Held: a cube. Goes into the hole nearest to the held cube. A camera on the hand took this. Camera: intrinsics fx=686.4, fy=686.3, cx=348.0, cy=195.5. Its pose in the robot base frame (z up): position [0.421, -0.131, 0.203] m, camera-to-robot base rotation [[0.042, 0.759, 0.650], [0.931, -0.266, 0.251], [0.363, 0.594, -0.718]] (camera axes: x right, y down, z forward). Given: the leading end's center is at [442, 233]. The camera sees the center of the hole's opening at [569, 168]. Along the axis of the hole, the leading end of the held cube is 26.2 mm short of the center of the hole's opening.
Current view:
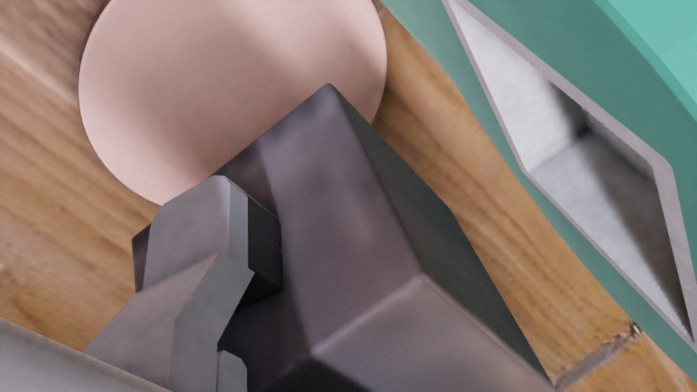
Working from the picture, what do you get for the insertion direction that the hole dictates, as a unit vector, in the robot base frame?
[-0.44, 0.90, 0.00]
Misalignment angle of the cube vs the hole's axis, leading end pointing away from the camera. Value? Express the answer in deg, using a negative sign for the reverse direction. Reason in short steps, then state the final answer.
Leading end at [442, 233]
30 mm back along its center line: [322, 317]
If it were straight, that would be at [316, 320]
The difference has a component of 4.8 px away from the camera
At about 1.0 px/mm, that's 4.8 / 1.0 = 4.8 mm
Its tail end leans asin(4.8 / 30) = 9° that way, so its leading end points toward the camera
Final answer: -9
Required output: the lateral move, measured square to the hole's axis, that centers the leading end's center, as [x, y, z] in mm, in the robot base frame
[-0.2, -0.1, 4.7]
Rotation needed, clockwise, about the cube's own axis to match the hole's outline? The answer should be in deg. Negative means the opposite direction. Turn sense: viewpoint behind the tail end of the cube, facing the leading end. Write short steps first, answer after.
Across its leading end, its midline runs from [396, 150] to [502, 343]
Matched to the hole, that would run from [395, 150] to [503, 343]
So it's rolled about 1° counterclockwise
Final answer: 1
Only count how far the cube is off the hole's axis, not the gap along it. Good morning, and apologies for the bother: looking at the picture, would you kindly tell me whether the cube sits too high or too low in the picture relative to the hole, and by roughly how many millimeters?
Too high, by 3.5 mm
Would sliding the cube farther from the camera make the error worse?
Yes
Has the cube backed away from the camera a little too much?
Yes
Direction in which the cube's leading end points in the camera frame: [0.78, -0.58, -0.22]
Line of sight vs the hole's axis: 78°
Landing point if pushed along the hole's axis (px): [555, 155]
